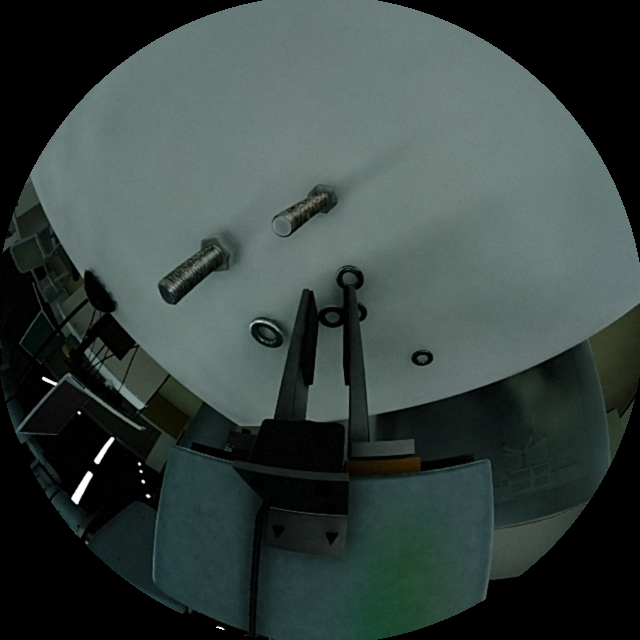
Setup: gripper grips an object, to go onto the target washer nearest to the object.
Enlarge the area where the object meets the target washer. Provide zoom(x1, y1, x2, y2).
zoom(270, 260, 370, 360)
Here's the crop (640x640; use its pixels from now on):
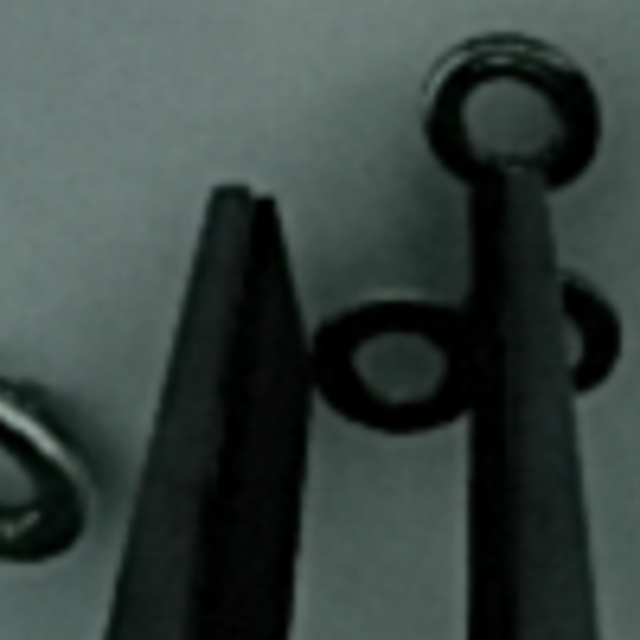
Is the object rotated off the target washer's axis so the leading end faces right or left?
Left
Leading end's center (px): (399, 358)
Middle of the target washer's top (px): (538, 338)
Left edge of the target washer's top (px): (458, 312)
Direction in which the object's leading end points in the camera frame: [0.09, -0.66, 0.74]
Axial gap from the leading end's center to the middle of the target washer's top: 14 mm
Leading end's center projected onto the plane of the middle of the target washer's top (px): (427, 285)
